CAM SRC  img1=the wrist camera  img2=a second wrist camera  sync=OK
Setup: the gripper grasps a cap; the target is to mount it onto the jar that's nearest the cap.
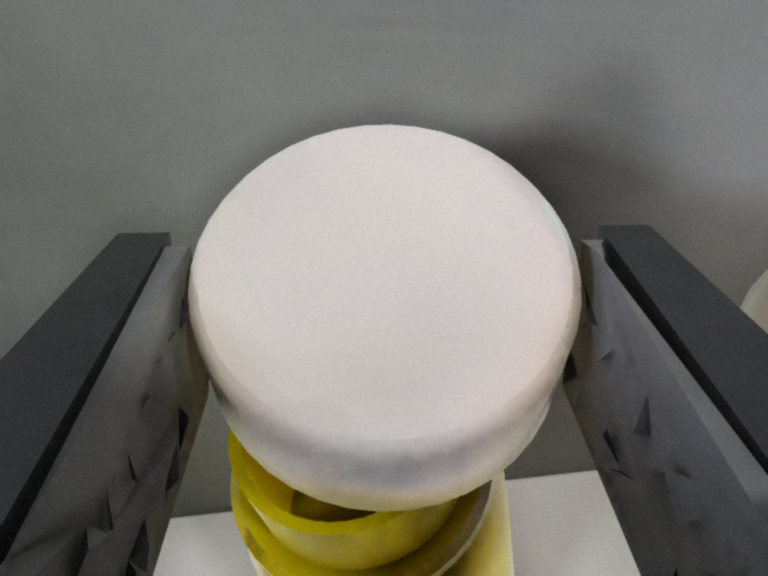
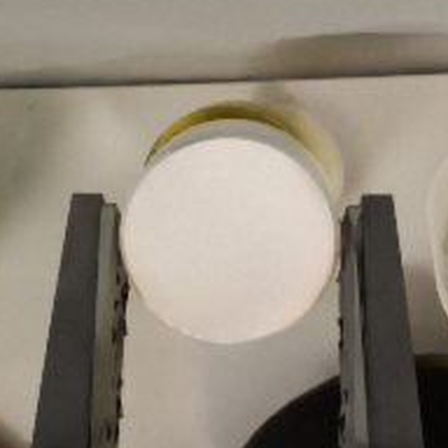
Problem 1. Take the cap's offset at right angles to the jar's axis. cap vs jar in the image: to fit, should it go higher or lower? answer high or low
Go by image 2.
high

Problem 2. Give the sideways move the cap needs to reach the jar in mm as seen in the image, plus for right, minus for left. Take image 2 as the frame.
-7.4 mm

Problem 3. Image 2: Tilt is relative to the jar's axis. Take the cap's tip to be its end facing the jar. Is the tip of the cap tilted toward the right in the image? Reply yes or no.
no

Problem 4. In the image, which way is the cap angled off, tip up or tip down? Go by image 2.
Tip up

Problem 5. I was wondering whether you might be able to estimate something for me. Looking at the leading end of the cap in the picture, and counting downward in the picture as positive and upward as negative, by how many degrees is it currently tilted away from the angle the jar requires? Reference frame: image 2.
-6°

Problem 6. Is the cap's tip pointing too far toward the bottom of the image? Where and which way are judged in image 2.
No
